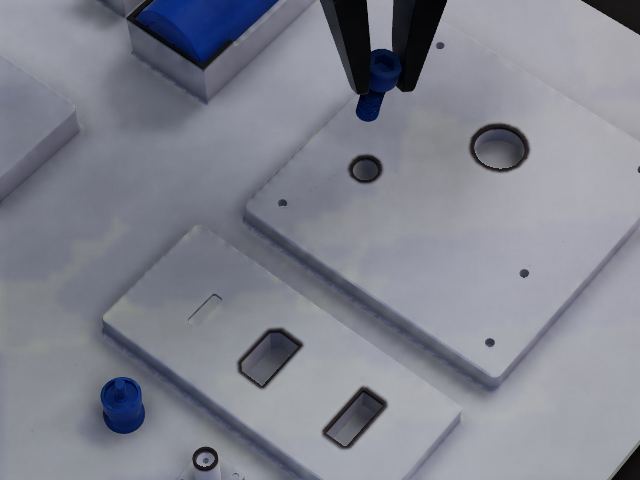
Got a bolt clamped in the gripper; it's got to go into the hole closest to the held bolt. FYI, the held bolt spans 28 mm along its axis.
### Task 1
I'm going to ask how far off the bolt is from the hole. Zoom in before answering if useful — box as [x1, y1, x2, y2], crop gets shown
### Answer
[260, 20, 450, 210]
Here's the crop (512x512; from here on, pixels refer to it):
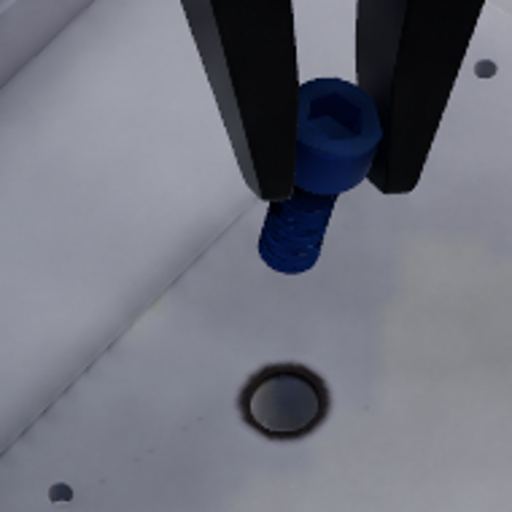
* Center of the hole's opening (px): (284, 401)
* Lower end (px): (287, 252)
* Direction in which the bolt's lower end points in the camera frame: [-0.18, 0.54, 0.82]
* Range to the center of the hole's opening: 67.5 cm
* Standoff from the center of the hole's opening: 30.7 mm
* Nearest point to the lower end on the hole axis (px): (287, 262)
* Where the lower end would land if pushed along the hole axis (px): (284, 391)
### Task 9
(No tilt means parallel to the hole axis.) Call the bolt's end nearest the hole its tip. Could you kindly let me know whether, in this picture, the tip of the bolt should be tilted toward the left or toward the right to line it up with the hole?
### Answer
The tip should be tilted toward the right.
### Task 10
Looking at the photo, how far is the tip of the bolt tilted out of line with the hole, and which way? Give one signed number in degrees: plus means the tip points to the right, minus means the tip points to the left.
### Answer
-11°
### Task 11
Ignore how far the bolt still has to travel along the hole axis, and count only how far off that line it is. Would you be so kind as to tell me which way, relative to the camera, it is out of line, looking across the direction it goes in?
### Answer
Away from the camera
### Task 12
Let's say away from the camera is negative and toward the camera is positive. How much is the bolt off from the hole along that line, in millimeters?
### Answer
-1.6 mm
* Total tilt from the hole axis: 11 degrees
